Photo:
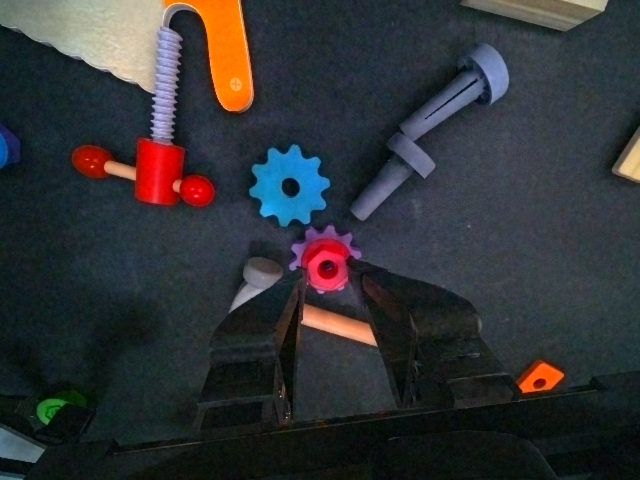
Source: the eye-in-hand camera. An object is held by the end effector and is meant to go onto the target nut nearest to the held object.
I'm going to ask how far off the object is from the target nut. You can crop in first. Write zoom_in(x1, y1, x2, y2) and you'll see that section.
zoom_in(260, 220, 370, 330)
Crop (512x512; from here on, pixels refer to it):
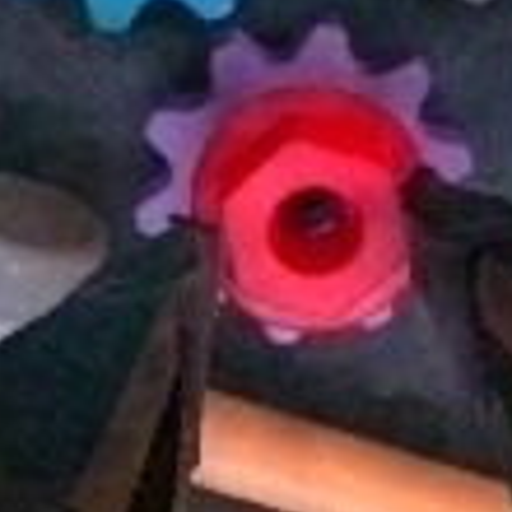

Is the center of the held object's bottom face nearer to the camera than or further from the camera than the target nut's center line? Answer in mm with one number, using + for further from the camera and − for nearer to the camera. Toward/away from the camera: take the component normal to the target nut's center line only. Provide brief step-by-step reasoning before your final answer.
Leading end at [308, 196], target nut at [314, 228]
Gap along the axis ≈ 0.1 mm
Pushed straight on, it lands at [308, 195]
Its miss has a component of 33.1 px nearer to the camera
Scale that way ≈ 6.32 px/mm
Offset = 33.1 / 6.32 = 5.2 mm
Final answer: -5.2

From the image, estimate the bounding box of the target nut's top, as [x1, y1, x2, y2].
[197, 116, 432, 334]

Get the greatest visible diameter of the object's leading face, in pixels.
237 px

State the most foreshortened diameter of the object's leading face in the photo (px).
219 px

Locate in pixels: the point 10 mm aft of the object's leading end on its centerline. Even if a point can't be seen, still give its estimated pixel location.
[313, 223]
